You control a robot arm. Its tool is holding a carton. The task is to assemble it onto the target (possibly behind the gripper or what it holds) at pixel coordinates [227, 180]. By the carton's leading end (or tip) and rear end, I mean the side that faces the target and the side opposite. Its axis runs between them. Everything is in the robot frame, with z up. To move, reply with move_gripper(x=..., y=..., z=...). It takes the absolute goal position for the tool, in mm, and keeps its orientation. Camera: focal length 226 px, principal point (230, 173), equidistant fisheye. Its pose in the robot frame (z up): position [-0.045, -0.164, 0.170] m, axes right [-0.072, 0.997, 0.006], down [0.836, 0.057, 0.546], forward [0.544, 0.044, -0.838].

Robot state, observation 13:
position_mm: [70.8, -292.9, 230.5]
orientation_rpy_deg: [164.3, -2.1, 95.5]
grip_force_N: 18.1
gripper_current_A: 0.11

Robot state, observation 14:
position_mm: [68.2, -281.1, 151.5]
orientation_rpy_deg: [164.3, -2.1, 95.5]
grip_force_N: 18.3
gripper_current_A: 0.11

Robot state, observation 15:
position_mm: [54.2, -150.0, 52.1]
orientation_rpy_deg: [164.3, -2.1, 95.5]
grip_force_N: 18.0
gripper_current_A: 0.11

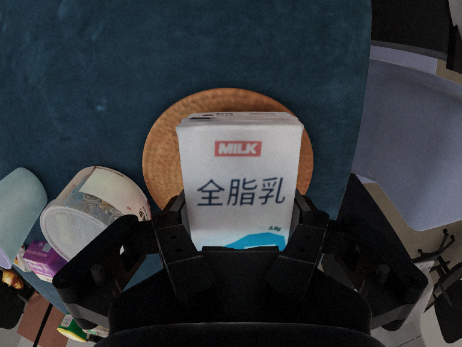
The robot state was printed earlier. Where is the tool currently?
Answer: [54.2, -150.0, 52.1]

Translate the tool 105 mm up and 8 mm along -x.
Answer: move_gripper(x=46.2, y=-150.0, z=157.1)

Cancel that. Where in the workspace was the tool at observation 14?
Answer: [68.2, -281.1, 151.5]

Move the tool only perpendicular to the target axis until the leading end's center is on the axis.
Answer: move_gripper(x=69.0, y=-158.2, z=52.1)
